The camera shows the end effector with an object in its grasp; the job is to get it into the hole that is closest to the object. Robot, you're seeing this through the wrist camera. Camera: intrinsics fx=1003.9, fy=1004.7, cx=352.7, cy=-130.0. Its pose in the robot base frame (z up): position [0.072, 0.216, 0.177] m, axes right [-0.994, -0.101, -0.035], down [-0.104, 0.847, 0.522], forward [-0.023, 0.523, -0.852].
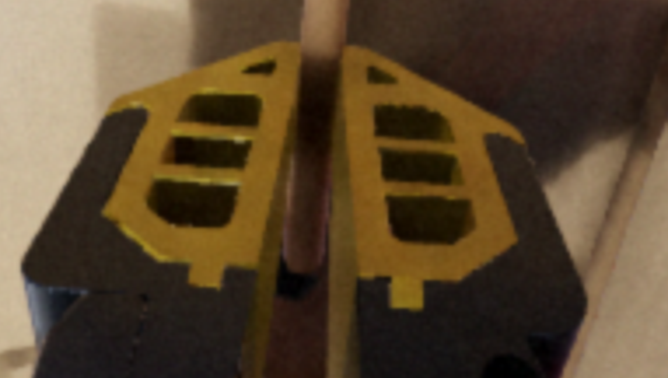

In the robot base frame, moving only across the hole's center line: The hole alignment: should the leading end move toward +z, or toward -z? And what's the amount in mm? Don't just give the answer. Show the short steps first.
Move to the right ≈ -2.0 mm, along [-1.00, 0.00, 0.01]
Move further from the camera ≈ 3.0 mm, along [-0.01, 0.00, -1.00]
z: -2.0 × 0.01 + 3.0 × -1.0 = -3.0 mm
So: -z, 3.0 mm
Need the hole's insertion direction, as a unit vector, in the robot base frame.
[0.00, 1.00, 0.00]
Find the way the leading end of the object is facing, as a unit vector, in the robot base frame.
[-0.01, 1.00, 0.00]
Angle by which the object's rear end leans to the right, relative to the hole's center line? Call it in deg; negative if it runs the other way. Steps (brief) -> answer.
Leading end at (302, 257)
50 mm back along its center line: (321, 58)
If it were straight, that would be at (325, 59)
The difference has a component of 4.3 px to the left
At about 6.15 px/mm, that's 4.3 / 6.15 = 0.7 mm
Its rear end leans asin(0.7 / 50) = 1° that way, so its leading end points to the right
So: -1
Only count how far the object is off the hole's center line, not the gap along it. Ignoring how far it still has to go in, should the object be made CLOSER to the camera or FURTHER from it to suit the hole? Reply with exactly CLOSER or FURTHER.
FURTHER
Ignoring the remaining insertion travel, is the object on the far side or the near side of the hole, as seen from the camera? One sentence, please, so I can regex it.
It is on the near side.
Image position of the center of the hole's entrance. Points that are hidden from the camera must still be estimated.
(289, 276)
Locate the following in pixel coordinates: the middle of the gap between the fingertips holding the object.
(319, 67)
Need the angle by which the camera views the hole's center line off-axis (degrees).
36°
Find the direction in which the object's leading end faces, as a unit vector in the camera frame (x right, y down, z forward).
[-0.09, 0.85, 0.52]
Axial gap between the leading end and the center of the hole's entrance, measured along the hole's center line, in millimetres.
10.1 mm
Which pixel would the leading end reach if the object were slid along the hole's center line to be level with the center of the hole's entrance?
(298, 291)
